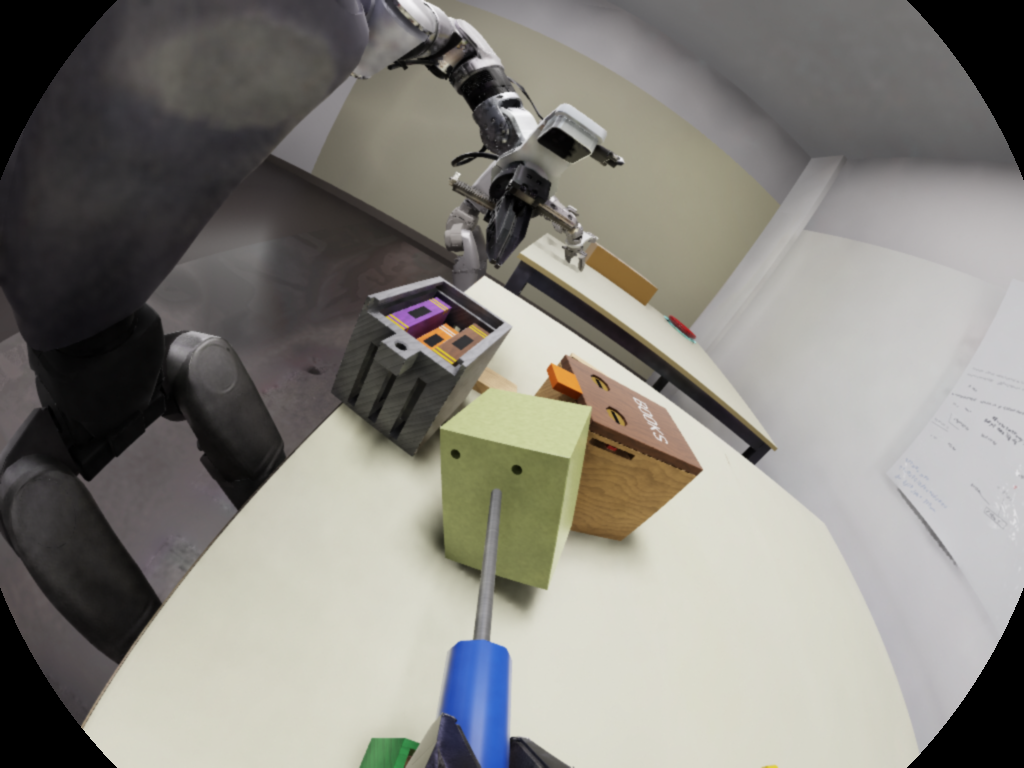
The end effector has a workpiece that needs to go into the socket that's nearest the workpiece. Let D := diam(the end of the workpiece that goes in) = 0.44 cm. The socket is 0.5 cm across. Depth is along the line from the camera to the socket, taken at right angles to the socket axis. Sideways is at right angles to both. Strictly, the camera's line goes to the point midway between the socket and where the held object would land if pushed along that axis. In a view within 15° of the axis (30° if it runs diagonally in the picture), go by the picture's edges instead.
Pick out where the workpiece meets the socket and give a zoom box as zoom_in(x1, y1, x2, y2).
zoom_in(430, 440, 540, 550)
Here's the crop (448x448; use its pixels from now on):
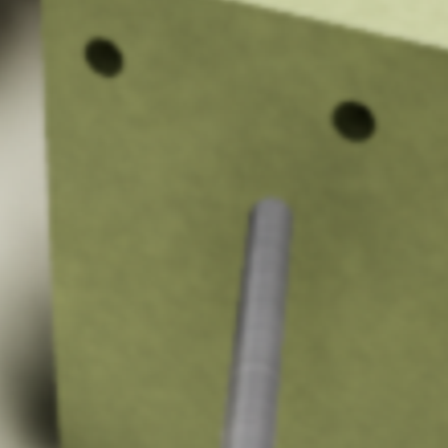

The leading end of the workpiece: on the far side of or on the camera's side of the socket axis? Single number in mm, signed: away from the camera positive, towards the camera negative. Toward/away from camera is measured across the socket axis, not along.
3

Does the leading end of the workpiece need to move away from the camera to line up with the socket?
No

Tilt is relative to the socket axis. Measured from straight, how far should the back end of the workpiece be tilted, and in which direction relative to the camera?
10°, away from the camera

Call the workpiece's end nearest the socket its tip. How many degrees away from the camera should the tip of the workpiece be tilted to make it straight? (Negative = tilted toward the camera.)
-10°

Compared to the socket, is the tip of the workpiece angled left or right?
Left.

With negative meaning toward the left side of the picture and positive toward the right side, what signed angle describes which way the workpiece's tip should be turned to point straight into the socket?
+16°

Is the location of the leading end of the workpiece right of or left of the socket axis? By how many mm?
Left, 2 mm
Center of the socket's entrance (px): [353, 121]
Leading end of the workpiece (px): [272, 207]
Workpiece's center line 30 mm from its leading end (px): [252, 399]
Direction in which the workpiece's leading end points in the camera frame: [0.02, -0.30, 0.95]
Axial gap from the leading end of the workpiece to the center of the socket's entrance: 16 mm
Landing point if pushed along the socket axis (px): [326, 129]
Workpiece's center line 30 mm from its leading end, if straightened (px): [142, 388]
